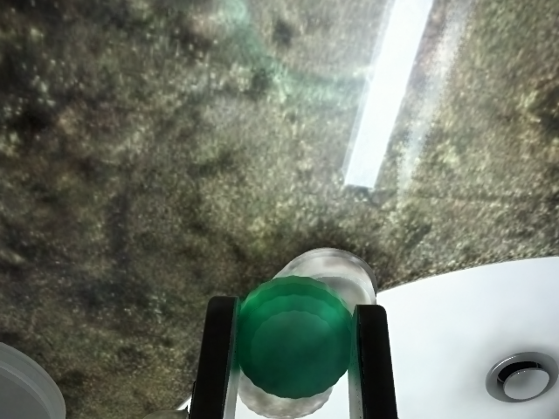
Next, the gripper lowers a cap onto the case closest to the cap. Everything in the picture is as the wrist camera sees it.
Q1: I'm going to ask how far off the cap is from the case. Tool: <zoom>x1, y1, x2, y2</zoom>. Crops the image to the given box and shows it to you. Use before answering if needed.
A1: <zoom>120, 89, 450, 419</zoom>
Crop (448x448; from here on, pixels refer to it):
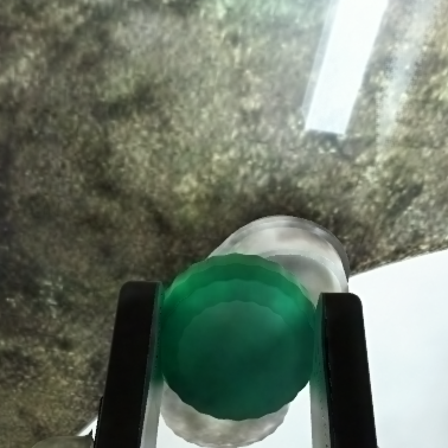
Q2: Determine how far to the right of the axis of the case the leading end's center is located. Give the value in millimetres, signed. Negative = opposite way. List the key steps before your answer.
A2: Leading end at (236,328), case at (283,301)
Gap along the axis ≈ 7.4 mm
Pushed straight on, it lands at (234,302)
Its miss has a component of 49.0 px to the left
Scale that way ≈ 4.86 px/mm
Offset = 49.0 / 4.86 = 10.1 mm
Answer: -10.1
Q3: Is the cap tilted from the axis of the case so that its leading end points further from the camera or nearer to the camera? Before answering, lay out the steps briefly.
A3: If it were straight, the cap would be seen about 44° from end-on
It's seen about 28° from end-on
Its rear end leans 44 - 28 = 16° nearer to the camera, so its leading end points further from the camera
Answer: Further
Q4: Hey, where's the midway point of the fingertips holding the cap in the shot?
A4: (238,308)
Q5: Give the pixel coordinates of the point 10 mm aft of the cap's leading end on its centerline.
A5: (237,355)
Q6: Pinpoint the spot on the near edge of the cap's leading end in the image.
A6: (227,252)
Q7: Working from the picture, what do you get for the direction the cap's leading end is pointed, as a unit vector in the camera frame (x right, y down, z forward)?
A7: [0.01, -0.24, 0.97]
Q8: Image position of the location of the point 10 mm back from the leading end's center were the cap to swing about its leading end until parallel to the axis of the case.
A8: (238,367)
